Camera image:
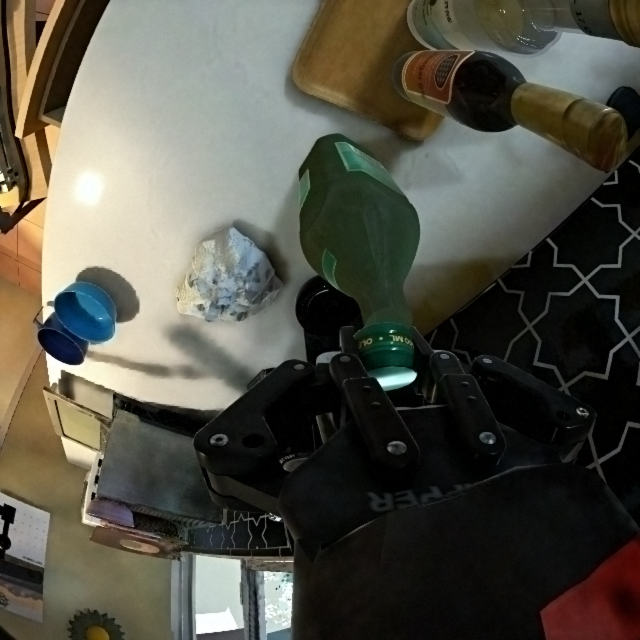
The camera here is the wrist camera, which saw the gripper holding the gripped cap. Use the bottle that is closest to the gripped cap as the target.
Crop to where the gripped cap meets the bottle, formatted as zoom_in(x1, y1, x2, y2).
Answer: zoom_in(330, 290, 460, 420)
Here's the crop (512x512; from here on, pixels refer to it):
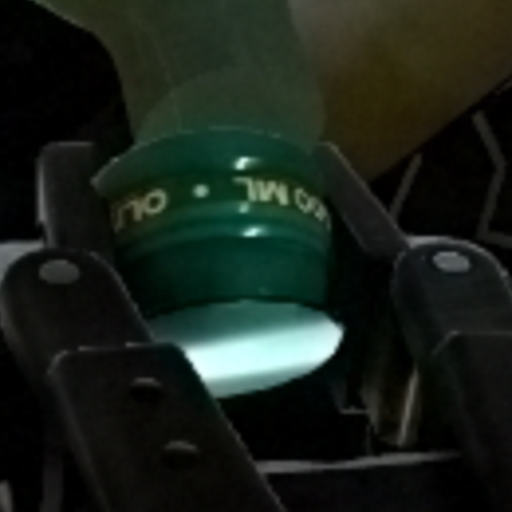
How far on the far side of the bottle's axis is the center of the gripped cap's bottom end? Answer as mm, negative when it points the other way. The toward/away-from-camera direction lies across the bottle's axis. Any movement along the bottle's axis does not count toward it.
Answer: 3.6
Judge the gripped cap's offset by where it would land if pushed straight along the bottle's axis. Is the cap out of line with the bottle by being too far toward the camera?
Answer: No
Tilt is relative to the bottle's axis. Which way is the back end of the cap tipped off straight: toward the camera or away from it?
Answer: The back end is tipped away from the camera.
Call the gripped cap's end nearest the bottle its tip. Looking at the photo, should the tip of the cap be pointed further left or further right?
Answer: It should be pointed further left.
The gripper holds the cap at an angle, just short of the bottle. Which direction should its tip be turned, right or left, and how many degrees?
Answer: Left, 6.3 degrees
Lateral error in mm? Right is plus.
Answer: -5.4 mm
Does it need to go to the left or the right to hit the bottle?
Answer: right
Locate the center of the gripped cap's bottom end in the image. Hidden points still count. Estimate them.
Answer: [203, 189]
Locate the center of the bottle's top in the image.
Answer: [231, 135]
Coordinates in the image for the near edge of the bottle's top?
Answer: [214, 69]
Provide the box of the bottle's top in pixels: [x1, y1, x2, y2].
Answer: [136, 65, 324, 197]
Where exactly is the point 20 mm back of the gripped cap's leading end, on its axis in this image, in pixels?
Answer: [220, 330]
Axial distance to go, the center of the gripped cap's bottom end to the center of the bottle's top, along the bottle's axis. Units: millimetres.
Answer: 4.5 mm
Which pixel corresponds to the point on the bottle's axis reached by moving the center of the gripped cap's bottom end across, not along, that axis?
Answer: [239, 161]
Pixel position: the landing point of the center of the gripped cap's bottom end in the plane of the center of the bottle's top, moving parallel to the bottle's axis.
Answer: [196, 163]
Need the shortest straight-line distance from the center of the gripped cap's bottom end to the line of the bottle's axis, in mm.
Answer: 6.5 mm
